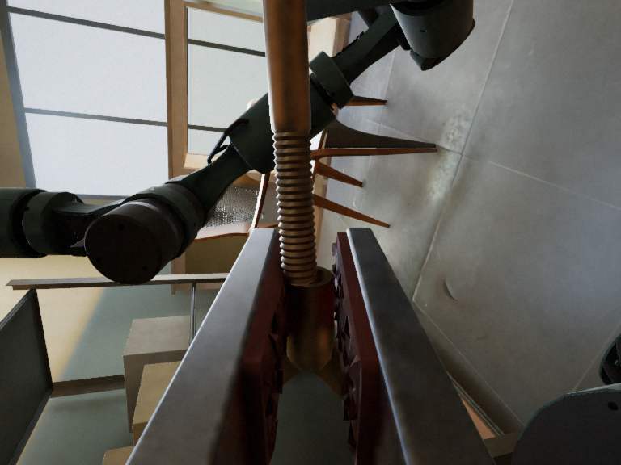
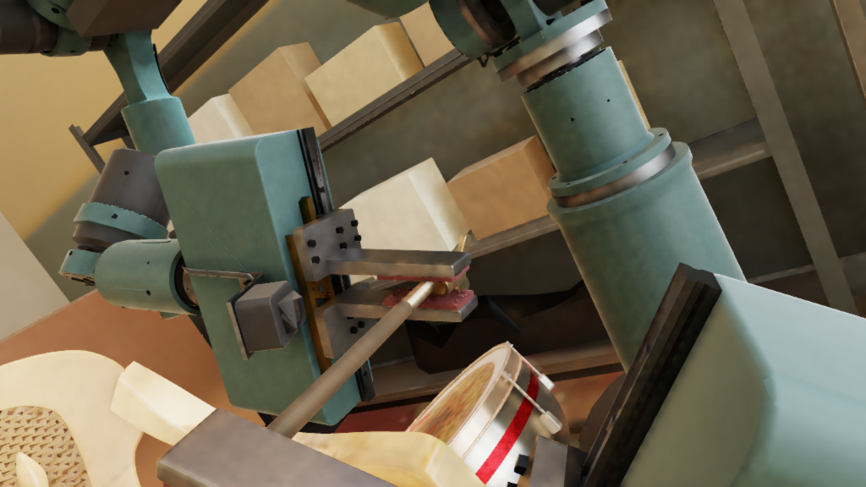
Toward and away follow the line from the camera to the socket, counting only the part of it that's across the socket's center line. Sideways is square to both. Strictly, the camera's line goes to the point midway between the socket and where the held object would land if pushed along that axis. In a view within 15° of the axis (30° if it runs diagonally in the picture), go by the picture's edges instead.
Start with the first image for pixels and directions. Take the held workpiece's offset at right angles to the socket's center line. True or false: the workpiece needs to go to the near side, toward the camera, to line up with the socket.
False

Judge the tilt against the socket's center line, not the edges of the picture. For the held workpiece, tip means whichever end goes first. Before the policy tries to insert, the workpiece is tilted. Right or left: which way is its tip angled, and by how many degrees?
Right, 2 degrees

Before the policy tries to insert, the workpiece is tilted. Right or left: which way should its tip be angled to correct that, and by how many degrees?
Left, 2 degrees

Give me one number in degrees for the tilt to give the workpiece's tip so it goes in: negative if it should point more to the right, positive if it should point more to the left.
+2°

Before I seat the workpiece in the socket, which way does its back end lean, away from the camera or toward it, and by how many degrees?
Away from the camera, by 8 degrees.

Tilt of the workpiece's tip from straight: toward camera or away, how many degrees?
Toward, 8°

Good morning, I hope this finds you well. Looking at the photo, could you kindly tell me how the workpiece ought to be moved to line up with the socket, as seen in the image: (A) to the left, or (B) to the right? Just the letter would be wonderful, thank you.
B

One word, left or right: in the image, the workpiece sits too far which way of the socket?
left
